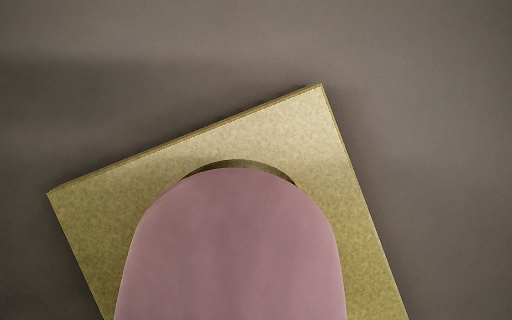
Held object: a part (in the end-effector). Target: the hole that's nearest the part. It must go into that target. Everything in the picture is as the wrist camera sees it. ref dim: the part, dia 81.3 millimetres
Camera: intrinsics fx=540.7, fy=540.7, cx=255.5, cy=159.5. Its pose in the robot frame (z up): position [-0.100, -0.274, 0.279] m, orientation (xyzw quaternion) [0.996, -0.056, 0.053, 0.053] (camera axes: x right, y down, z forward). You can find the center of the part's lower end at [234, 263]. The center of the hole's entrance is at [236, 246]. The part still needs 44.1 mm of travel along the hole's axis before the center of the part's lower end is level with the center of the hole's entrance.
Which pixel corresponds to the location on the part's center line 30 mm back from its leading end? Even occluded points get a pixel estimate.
[232, 307]
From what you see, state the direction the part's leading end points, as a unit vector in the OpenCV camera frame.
[-0.01, -0.32, 0.95]
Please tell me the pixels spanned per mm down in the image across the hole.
2.1
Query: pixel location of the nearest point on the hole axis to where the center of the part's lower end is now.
[245, 274]
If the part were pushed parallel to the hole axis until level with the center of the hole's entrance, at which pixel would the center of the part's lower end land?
[227, 236]
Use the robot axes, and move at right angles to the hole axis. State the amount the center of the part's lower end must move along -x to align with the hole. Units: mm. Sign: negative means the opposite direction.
-3.8
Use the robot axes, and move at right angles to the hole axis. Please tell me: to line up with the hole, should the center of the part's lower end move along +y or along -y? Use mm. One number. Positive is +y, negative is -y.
-5.1
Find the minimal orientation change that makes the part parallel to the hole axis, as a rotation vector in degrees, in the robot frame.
[-12, 7, 0]
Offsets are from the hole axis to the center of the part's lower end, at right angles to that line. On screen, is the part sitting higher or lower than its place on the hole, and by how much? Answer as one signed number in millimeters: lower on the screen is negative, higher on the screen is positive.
+4.6 mm
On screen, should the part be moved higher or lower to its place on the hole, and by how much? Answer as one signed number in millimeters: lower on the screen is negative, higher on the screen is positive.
-4.6 mm
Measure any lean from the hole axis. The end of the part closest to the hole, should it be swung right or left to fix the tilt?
It should be swung left.
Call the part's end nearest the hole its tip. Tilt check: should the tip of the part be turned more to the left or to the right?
left
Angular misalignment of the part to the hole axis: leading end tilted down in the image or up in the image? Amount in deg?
up, 13°
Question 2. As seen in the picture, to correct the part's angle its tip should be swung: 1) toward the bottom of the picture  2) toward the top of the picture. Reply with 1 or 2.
1
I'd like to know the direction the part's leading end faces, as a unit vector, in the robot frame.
[0.12, 0.22, -0.97]
